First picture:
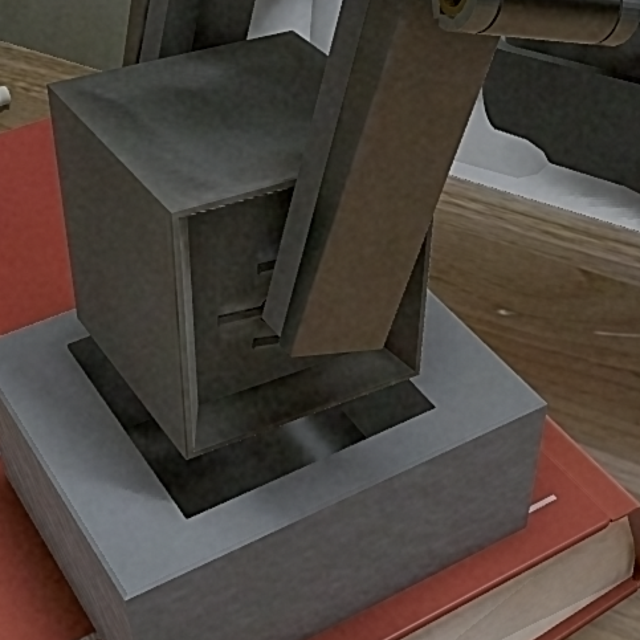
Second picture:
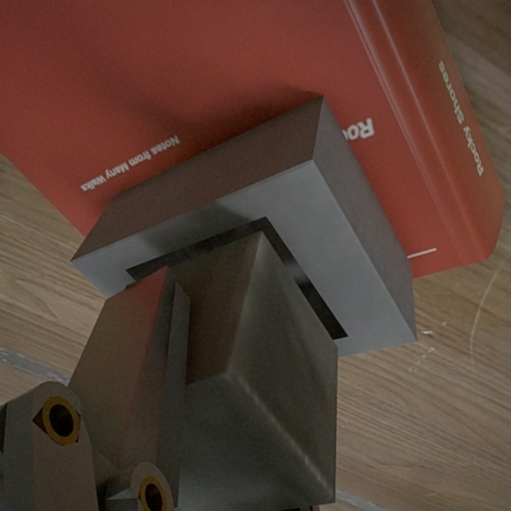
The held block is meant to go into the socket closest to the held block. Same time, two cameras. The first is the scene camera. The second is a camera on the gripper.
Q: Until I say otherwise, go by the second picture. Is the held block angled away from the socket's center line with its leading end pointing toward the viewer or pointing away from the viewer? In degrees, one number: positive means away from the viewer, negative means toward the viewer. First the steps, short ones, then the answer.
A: If it were straight, the held block would be seen about 51° from end-on
It's seen about 45° from end-on
Its tail end leans 51 - 45 = 6° toward the viewer, so its leading end points away from the viewer
So: 6
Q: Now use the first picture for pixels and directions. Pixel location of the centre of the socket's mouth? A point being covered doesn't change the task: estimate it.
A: (246, 375)
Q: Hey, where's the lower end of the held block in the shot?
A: (244, 345)
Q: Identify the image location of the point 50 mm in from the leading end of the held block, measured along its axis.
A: (238, 130)
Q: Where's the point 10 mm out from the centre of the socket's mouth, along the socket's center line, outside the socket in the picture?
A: (243, 341)
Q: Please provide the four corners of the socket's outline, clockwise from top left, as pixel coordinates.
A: (65, 344), (294, 258), (436, 407), (186, 519)
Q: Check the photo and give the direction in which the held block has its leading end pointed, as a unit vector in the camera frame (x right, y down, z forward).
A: [-0.02, 0.76, 0.65]
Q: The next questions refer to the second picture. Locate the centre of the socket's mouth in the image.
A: (237, 303)
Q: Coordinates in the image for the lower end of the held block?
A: (233, 316)
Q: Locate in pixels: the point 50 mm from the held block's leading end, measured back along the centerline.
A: (198, 448)
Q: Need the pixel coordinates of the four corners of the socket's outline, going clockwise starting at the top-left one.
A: (124, 269), (265, 216), (348, 336), (217, 366)
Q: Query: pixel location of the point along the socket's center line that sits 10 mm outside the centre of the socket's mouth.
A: (231, 324)
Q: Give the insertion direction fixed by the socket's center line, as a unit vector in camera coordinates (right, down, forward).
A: [0.17, -0.66, 0.73]
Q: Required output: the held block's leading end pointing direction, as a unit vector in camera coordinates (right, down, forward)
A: [0.15, -0.59, 0.79]
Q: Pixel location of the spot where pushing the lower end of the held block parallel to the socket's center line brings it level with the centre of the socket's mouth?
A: (237, 300)
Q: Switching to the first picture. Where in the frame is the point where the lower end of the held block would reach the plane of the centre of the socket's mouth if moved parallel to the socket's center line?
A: (246, 371)
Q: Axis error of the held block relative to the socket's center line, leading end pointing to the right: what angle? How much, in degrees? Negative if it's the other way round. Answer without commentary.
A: -2
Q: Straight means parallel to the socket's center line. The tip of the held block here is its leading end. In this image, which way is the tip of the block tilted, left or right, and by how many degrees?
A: Left, 2 degrees
